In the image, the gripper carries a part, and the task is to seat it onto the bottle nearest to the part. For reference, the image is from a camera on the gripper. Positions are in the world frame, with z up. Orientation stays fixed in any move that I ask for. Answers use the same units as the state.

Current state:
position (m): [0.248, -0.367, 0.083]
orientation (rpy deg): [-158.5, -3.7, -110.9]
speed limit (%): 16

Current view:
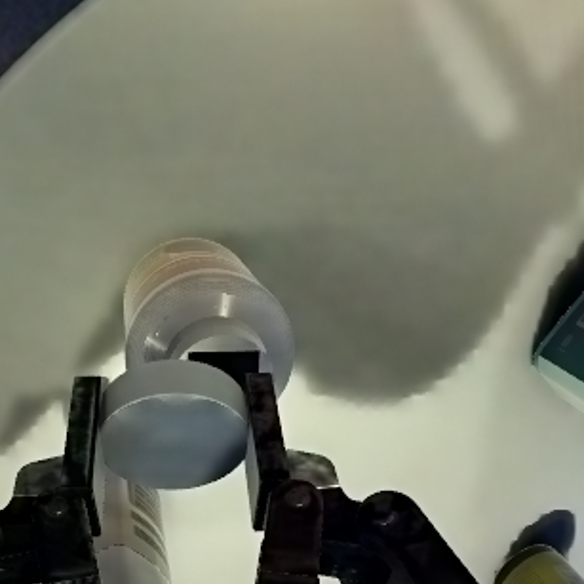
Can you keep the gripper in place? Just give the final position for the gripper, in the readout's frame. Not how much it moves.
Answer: [0.248, -0.367, 0.083]
